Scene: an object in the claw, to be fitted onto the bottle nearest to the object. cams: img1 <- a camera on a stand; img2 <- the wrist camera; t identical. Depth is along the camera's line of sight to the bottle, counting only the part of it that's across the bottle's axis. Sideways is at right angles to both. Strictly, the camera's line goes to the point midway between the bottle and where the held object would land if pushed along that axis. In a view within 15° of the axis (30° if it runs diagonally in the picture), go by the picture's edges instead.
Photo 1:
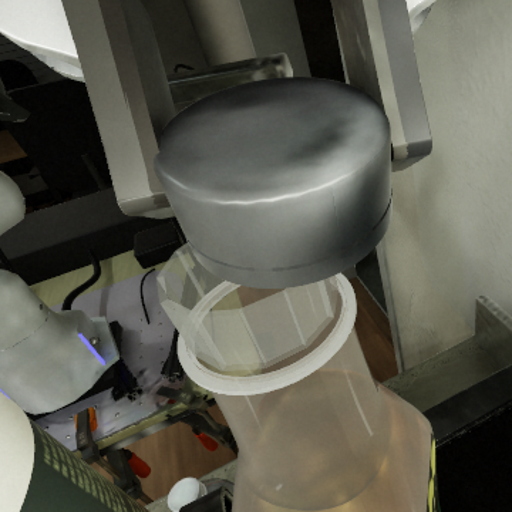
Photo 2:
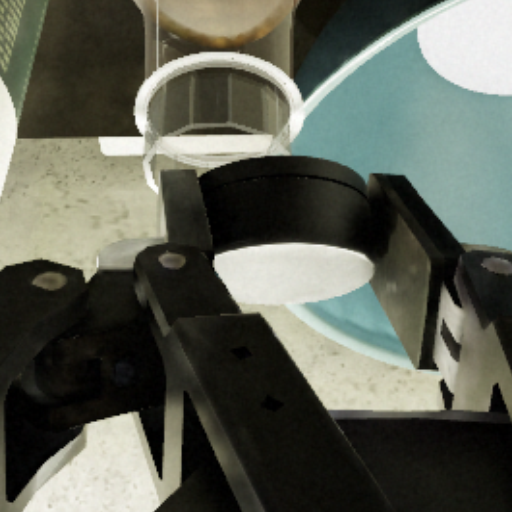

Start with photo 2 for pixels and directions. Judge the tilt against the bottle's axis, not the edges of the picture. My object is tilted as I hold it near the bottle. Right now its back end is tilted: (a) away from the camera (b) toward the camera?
a
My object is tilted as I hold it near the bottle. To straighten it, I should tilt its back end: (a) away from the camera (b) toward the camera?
b
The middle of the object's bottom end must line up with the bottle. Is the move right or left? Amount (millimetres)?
11.9 mm left
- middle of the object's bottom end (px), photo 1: [293, 213]
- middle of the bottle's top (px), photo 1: [241, 256]
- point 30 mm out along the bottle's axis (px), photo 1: [172, 97]
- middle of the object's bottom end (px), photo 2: [273, 194]
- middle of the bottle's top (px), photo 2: [217, 170]
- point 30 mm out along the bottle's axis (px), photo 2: [216, 294]
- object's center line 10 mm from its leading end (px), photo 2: [278, 239]
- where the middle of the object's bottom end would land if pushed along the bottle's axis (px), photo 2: [272, 173]
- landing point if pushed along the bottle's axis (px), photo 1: [300, 237]
